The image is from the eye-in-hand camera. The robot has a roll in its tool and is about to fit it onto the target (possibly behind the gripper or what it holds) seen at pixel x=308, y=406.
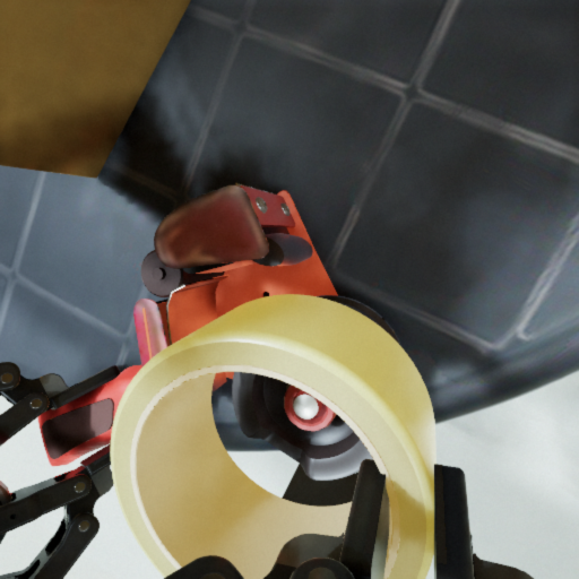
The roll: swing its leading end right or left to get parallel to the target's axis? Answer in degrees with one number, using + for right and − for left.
-2

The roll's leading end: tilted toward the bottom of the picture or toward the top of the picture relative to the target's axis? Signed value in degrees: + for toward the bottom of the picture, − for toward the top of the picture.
-5

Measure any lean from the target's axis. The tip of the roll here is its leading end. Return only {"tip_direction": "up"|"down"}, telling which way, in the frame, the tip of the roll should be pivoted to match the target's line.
{"tip_direction": "down"}

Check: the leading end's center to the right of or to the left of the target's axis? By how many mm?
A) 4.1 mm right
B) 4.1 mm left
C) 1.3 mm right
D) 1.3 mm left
C

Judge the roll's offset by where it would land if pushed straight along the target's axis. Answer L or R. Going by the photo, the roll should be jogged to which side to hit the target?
L

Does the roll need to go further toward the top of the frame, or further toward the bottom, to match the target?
Further toward the bottom

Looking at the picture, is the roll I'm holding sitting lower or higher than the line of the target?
higher
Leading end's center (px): (300, 417)
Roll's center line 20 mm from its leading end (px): (284, 445)
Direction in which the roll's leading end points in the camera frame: [0.30, -0.20, 0.93]
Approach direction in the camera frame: [0.28, -0.12, 0.95]
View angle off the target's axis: 26°
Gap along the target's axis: 18.6 mm
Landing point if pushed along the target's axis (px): (311, 399)
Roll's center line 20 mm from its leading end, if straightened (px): (286, 441)
